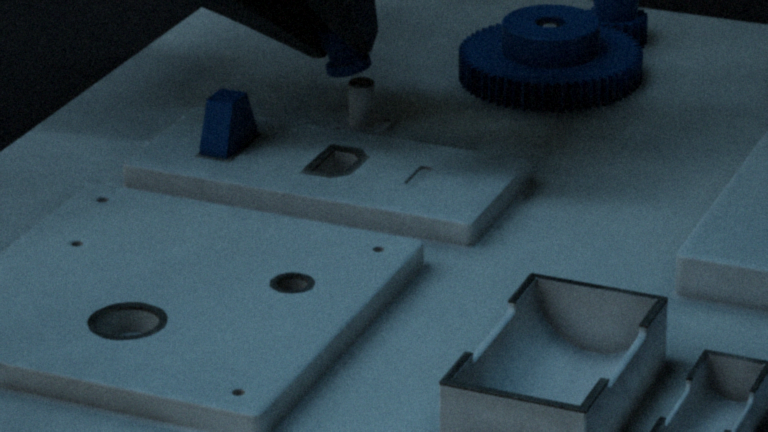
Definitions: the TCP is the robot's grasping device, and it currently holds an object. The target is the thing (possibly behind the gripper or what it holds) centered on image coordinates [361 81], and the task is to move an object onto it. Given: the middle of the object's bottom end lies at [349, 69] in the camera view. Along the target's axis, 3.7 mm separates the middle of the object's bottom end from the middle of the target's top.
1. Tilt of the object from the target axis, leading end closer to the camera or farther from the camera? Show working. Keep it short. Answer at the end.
Leading end at [349, 69]
10 mm back along its center line: [342, 40]
If it were straight, that would be at [349, 40]
The difference has a component of 1.2 px farther from the camera
At about 1.13 px/mm, that's 1.2 / 1.13 = 1.1 mm
Its top leans asin(1.1 / 10) = 6° that way, so its leading end points closer to the camera
Final answer: closer
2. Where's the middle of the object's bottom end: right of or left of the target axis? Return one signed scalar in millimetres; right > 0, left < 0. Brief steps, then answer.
Leading end at [349, 69], target at [361, 81]
Gap along the axis ≈ 3.7 mm
Pushed straight on, it lands at [350, 80]
Its miss has a component of 11.3 px left
Scale that way ≈ 3.08 px/mm
Offset = 11.3 / 3.08 = 3.7 mm
Final answer: -3.7
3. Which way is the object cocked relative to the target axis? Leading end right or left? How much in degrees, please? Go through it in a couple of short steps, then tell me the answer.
Leading end at [349, 69]
10 mm back along its center line: [342, 40]
If it were straight, that would be at [349, 40]
The difference has a component of 6.8 px left
At about 3.1 px/mm, that's 6.8 / 3.1 = 2.2 mm
Its top leans asin(2.2 / 10) = 13° that way, so its leading end points right
Final answer: right, 13°
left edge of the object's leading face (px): [327, 75]
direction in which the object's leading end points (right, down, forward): [0.24, 0.92, 0.32]
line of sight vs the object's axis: 75°
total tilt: 14°
